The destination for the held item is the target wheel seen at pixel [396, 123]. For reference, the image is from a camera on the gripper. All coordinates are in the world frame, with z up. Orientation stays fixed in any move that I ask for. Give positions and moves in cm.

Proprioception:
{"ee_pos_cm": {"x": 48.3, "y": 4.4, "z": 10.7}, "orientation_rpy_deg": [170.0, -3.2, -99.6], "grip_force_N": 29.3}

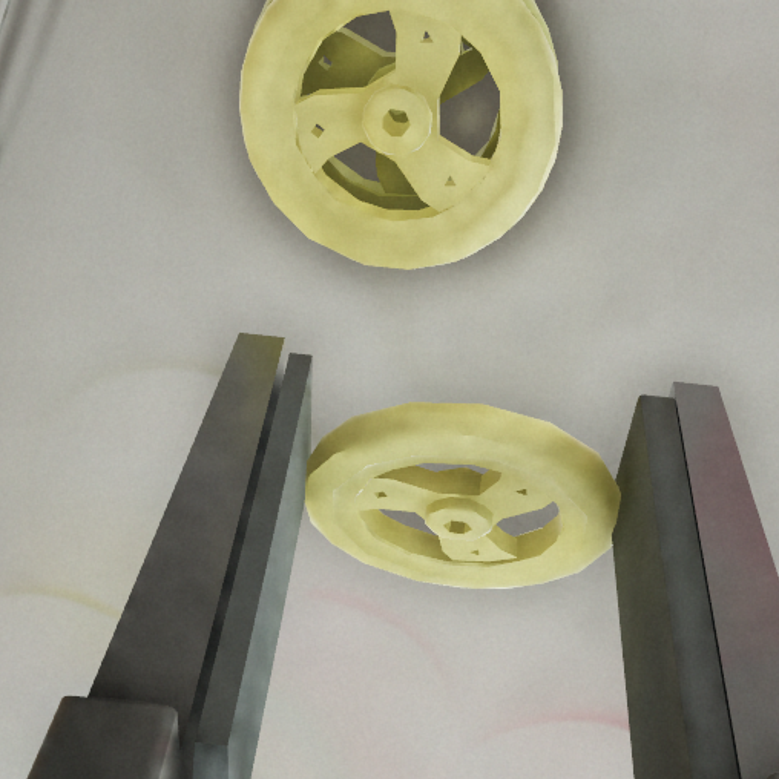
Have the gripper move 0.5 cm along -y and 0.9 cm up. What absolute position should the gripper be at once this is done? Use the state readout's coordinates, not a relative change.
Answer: {"x": 48.3, "y": 3.9, "z": 11.6}
